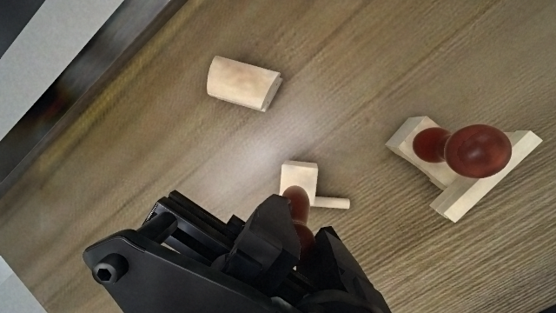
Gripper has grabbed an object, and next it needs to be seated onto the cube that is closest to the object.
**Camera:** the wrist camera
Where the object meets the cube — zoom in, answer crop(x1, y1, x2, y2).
crop(250, 130, 360, 240)
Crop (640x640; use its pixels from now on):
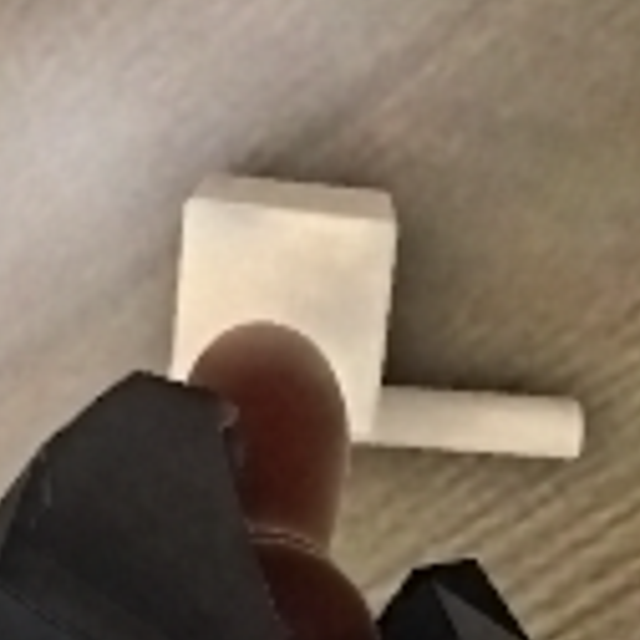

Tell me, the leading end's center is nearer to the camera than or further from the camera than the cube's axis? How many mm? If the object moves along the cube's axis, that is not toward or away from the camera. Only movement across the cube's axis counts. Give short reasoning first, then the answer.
Leading end at x=262, y=388, cube at x=279, y=321
Gap along the axis ≈ 20.6 mm
Pushed straight on, it lands at x=271, y=342
Its miss has a component of 22.6 px further from the camera
Scale that way ≈ 7.15 px/mm
Offset = 22.6 / 7.15 = 3.2 mm
=> 3.2 mm further

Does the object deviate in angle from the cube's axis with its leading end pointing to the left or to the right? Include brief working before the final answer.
Leading end at x=262, y=388
30 mm back along its center line: x=262, y=486
If it were straight, that would be at x=244, y=480
The difference has a component of 18.8 px to the right
At about 10.18 px/mm, that's 18.8 / 10.18 = 1.8 mm
Its rear end leans asin(1.8 / 30) = 3° that way, so its leading end points to the left
=> left

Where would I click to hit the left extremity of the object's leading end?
x=191, y=375

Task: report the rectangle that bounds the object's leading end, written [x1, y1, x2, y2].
[190, 318, 335, 457]

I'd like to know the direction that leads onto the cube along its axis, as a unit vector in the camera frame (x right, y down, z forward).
[0.13, -0.13, 0.98]

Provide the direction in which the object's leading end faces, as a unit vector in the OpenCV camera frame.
[0.07, -0.15, 0.99]

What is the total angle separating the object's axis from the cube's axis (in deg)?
4

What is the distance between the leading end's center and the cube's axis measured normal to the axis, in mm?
3.2
